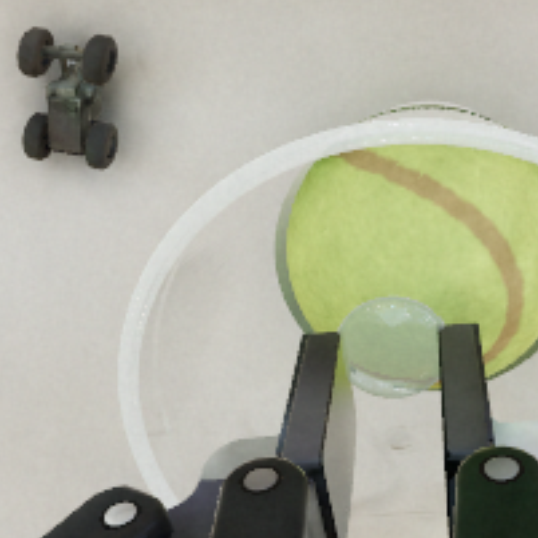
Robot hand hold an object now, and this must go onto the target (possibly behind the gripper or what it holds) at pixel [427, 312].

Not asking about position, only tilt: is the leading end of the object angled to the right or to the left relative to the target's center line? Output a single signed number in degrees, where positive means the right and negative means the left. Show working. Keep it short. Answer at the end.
Leading end at (393, 339)
10 mm back along its center line: (392, 372)
If it were straight, that would be at (390, 368)
The difference has a component of 2.1 px to the right
At about 5.88 px/mm, that's 2.1 / 5.88 = 0.4 mm
Its tail end leans asin(0.4 / 10) = 2° that way, so its leading end points to the left
Answer: -2

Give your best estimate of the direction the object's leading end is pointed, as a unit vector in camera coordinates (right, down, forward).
[0.02, -0.57, 0.82]

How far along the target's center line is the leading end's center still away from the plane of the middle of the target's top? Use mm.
10.7 mm

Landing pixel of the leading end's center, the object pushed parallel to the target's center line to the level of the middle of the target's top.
(395, 311)

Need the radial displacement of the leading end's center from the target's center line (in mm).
6.1 mm
